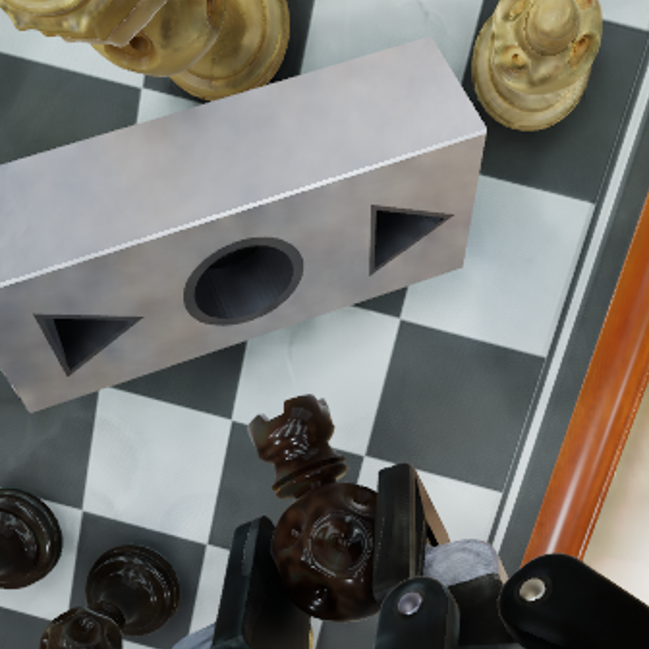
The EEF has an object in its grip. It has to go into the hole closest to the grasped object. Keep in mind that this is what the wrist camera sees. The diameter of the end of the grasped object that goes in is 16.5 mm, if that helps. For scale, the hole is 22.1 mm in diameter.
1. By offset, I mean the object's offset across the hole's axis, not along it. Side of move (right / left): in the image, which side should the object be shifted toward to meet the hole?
Right

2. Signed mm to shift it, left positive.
-2.6 mm

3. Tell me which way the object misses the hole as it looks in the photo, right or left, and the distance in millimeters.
Left, 2.6 millimeters

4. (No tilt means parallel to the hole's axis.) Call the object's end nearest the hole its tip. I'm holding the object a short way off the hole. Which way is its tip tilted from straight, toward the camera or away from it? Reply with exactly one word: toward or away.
toward

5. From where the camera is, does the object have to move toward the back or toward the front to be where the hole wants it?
back

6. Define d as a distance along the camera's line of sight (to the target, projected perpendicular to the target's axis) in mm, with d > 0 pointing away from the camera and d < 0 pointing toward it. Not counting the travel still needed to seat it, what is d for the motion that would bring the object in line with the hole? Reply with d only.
2.0

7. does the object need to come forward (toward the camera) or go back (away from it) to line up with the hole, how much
back, 2.0 mm
